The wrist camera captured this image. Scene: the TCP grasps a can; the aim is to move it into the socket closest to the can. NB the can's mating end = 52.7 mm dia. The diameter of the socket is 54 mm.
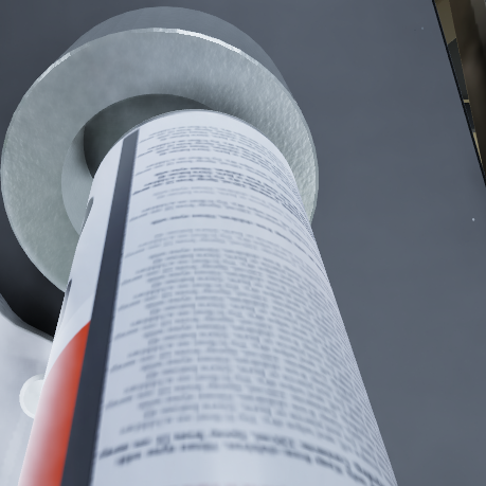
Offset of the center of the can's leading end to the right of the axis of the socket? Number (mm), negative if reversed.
+9
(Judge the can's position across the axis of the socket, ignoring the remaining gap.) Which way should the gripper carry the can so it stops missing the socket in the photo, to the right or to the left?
It should carry it to the left.
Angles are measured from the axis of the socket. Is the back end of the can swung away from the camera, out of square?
Yes
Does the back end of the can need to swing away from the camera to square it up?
No
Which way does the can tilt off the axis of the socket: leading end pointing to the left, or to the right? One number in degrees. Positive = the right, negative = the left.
-2
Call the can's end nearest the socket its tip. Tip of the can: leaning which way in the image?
Left
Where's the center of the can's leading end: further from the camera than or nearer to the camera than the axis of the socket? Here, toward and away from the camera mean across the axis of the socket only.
Nearer
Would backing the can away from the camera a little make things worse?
No
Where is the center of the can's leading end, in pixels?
(193, 201)
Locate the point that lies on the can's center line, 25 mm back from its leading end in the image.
(196, 256)
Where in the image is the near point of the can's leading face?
(203, 108)
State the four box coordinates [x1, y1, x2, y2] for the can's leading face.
[93, 108, 293, 283]
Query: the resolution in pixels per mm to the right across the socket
3.6
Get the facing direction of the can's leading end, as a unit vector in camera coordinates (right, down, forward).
[-0.02, -0.47, 0.88]
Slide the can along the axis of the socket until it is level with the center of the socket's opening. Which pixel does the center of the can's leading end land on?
(194, 185)
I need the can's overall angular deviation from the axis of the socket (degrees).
7
